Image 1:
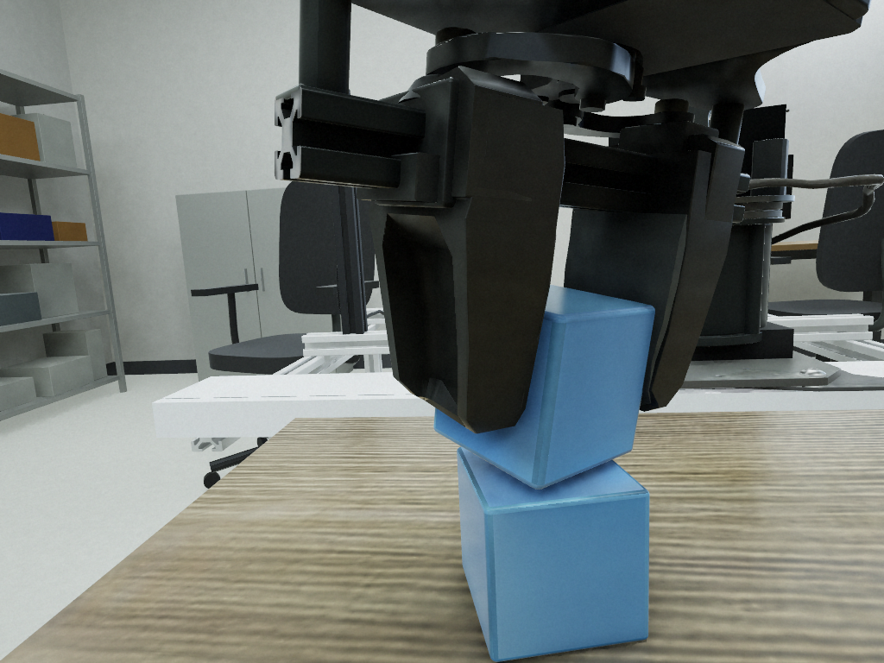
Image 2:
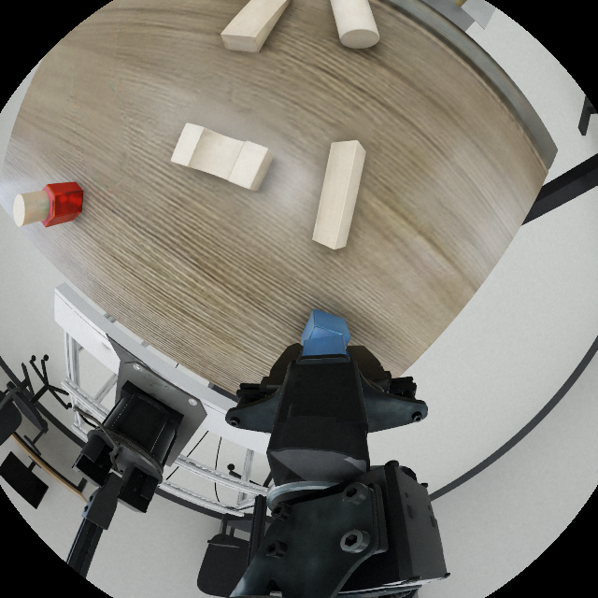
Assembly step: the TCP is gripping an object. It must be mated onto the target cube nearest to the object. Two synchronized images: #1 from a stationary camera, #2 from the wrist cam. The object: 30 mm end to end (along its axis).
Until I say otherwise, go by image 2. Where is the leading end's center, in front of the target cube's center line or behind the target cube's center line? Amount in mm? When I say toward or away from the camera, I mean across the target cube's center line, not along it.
Behind, 2.9 mm

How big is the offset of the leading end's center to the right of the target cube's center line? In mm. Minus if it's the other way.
0.0

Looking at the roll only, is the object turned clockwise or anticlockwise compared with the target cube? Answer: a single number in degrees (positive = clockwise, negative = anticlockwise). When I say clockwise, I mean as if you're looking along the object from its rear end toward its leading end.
-32

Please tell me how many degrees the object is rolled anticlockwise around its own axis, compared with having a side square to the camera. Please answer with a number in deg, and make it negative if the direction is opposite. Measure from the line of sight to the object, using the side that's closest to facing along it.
9

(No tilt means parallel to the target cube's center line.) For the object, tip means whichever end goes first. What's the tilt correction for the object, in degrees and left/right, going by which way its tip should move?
3° left

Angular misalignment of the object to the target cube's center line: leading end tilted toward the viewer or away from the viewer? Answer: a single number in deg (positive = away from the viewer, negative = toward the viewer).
8

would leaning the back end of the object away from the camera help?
yes
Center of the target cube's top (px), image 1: [542, 465]
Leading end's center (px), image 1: [531, 441]
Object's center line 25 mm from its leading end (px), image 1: [546, 320]
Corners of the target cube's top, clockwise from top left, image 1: [455, 445], [584, 432], [654, 491], [483, 510]
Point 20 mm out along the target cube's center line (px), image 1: [540, 366]
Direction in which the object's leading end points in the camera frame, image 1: [-0.08, 0.97, 0.23]
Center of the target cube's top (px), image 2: [325, 347]
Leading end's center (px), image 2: [326, 353]
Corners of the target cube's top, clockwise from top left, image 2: [314, 325], [351, 337], [335, 367], [299, 356]
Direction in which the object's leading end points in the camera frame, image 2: [0.10, -0.27, 0.96]
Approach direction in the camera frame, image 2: [0.02, -0.39, 0.92]
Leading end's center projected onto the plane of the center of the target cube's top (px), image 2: [325, 350]
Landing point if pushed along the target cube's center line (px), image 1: [531, 461]
